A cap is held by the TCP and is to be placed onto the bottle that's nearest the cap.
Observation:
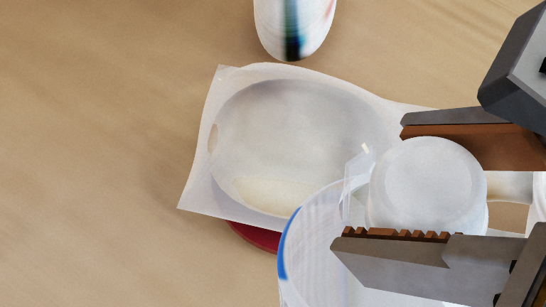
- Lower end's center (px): (426,217)
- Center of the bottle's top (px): (388,181)
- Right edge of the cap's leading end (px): (488,221)
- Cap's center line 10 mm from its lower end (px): (427,197)
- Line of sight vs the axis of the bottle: 36 degrees
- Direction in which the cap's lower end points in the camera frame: [0.07, 0.53, 0.84]
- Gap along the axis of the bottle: 0.42 cm
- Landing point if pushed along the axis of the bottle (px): (425,227)
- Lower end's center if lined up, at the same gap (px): (389,171)
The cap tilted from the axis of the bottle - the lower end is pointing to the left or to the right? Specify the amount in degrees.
1 degree right
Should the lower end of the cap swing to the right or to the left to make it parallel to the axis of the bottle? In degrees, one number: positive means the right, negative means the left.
-1
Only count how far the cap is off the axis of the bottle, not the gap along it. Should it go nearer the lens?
No
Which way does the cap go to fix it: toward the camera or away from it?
Away from the camera, 13.3 mm.
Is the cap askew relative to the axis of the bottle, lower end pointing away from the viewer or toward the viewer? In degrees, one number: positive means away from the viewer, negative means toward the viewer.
5
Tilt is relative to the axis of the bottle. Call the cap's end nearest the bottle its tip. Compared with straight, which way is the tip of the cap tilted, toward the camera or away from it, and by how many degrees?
Away from the camera, 5°
